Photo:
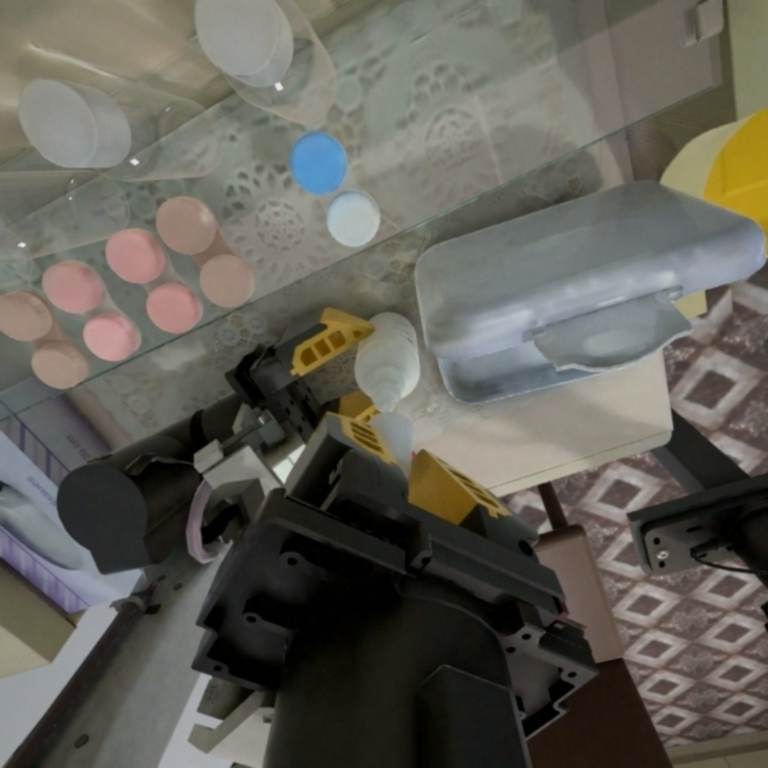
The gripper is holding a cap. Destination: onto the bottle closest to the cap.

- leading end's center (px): (390,431)
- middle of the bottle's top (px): (385,409)
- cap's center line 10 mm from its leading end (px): (389,443)
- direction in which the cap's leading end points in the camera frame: [0.06, -0.52, 0.85]
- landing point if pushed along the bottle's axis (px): (390,401)
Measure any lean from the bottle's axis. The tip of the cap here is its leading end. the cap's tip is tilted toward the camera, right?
yes
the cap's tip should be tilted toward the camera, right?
no
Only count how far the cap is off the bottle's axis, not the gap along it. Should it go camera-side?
No.
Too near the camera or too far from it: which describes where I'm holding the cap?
Too near the camera.
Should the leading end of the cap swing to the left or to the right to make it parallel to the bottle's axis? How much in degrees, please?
2° left
